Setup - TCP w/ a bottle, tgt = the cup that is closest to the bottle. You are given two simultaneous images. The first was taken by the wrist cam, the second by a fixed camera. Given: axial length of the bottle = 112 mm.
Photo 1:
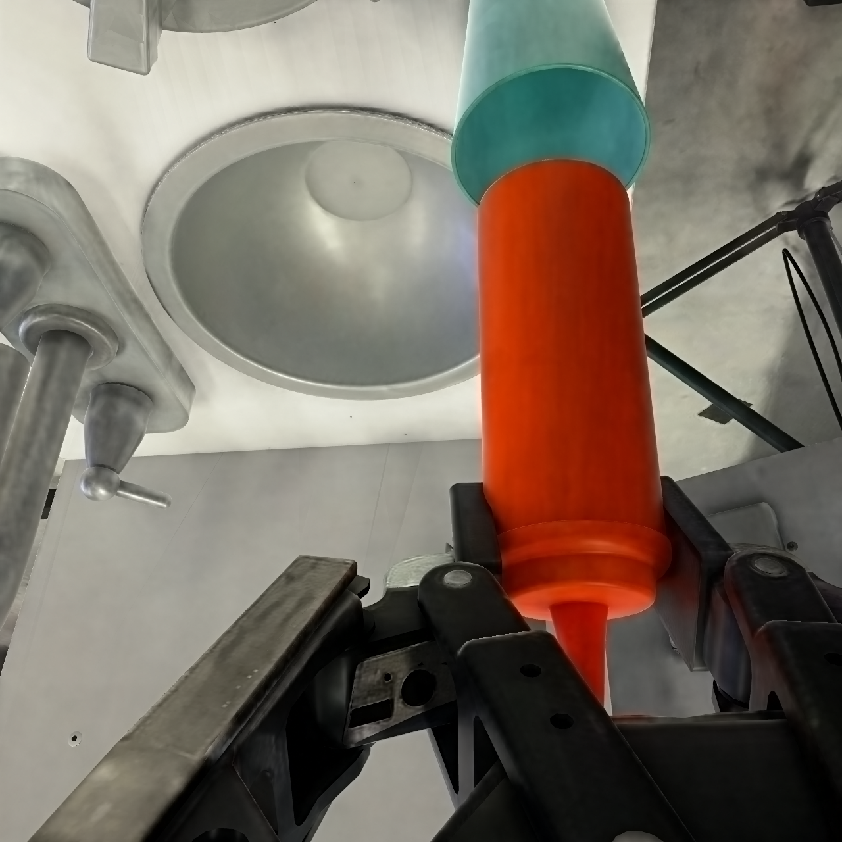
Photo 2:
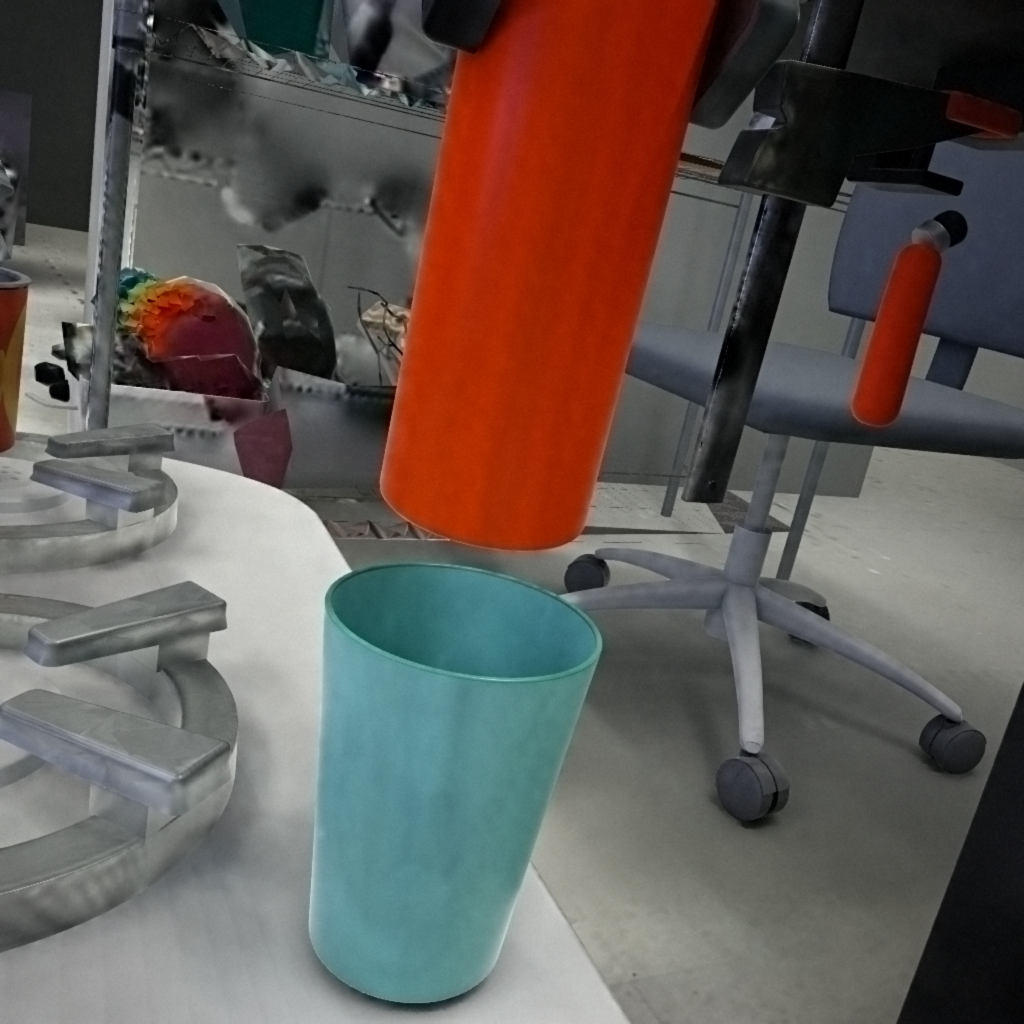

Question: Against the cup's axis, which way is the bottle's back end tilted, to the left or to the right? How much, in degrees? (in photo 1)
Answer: 2° left
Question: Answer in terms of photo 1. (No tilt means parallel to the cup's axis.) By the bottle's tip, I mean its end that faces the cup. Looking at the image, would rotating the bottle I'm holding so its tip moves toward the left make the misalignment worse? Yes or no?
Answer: No
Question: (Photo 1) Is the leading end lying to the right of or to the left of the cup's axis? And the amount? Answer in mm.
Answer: 0.8 mm left
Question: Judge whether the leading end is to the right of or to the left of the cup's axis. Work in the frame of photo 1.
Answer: left
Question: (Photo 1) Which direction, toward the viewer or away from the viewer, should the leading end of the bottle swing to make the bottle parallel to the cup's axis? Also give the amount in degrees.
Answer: 6° away
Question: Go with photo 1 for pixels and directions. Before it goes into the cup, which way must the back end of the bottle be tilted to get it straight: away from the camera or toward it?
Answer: The back end must be tilted 6° toward the camera.
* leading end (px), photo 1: (552, 210)
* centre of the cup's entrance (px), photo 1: (549, 154)
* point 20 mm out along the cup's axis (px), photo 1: (555, 210)
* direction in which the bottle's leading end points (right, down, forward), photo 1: [0.02, -0.89, 0.45]
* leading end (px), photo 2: (482, 506)
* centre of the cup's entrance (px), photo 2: (465, 614)
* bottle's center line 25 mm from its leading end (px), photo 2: (513, 363)
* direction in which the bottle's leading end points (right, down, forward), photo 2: [-0.21, 0.90, 0.38]
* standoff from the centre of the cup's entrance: 19.9 mm
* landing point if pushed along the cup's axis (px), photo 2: (461, 614)
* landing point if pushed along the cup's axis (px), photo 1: (546, 154)
